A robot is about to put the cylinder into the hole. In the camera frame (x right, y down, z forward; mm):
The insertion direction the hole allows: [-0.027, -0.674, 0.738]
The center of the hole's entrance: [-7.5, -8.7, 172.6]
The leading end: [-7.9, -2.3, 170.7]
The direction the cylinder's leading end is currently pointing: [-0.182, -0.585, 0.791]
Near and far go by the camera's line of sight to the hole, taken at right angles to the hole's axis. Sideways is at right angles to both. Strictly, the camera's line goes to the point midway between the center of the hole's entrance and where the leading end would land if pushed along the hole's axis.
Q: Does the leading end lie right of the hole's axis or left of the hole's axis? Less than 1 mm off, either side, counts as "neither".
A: neither
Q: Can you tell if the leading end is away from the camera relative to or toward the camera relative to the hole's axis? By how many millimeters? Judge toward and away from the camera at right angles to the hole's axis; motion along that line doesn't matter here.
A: away, 3 mm
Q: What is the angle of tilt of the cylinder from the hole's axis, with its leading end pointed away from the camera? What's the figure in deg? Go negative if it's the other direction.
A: 6
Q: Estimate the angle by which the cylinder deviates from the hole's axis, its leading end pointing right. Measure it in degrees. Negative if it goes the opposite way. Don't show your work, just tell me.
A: -9
